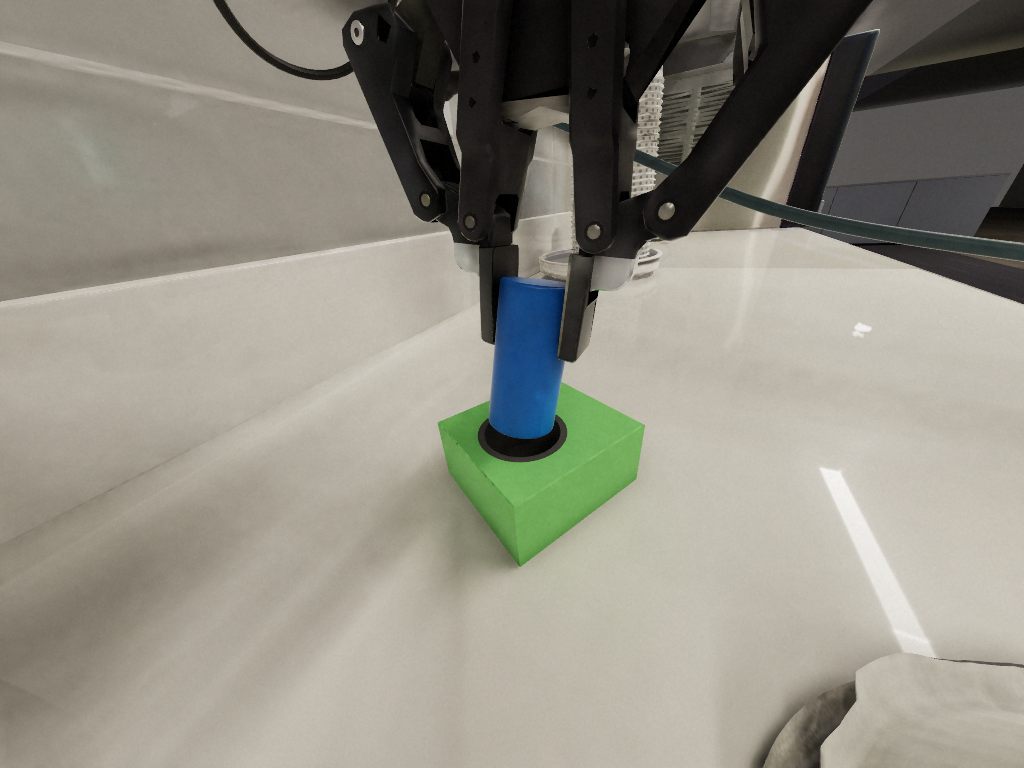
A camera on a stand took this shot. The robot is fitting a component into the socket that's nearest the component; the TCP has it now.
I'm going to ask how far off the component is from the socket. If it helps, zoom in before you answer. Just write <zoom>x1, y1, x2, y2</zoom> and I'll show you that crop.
<zoom>360, 220, 660, 520</zoom>
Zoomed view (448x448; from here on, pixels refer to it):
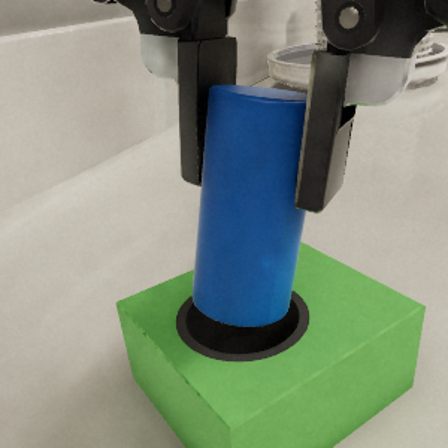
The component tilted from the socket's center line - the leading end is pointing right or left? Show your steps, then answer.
Leading end at [240, 301]
50 mm back along its center line: [261, 135]
If it were straight, that would be at [228, 139]
The difference has a component of 34.5 px right
At about 3.9 px/mm, that's 34.5 / 3.9 = 8.8 mm
Its top leans asin(8.8 / 50) = 10° that way, so its leading end points left
So: Left
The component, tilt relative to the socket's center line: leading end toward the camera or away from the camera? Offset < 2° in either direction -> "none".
Toward
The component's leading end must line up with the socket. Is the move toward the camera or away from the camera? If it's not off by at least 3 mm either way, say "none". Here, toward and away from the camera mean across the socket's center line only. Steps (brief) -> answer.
Leading end at [240, 301], socket at [242, 314]
Gap along the axis ≈ 5.2 mm
Pushed straight in, it lands at [241, 314]
Its miss has a component of 0.2 px away from the camera
Scale that way ≈ 2.0 px/mm
Offset = 0.2 / 2.0 = 0.1 mm
So: none
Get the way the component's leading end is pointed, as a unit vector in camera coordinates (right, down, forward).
[-0.10, 0.91, 0.40]
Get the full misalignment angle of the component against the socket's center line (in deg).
12°
